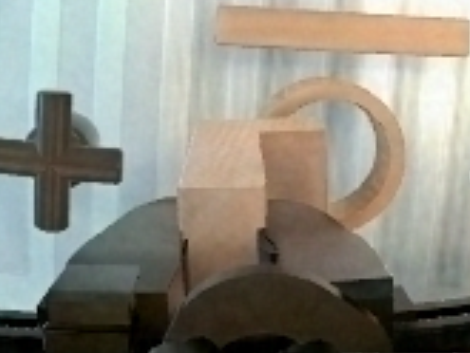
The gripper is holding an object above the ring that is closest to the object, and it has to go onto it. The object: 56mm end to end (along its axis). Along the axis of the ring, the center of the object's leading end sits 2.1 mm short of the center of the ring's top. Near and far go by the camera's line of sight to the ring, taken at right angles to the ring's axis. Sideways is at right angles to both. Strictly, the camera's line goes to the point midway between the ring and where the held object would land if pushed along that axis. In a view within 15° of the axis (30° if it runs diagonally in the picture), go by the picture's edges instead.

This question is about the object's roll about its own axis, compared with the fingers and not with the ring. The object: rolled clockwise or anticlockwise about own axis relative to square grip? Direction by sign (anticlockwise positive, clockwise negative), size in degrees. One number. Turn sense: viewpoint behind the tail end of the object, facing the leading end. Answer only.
0

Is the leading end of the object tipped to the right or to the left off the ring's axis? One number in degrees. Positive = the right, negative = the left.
4

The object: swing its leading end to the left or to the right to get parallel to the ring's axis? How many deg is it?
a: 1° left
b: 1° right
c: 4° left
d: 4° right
c
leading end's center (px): x=259, y=174
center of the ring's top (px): x=330, y=161
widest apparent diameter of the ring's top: 159 px
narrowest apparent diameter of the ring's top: 149 px
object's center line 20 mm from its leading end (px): x=262, y=199
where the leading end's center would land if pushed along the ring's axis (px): x=258, y=172
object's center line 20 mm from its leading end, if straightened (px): x=268, y=196
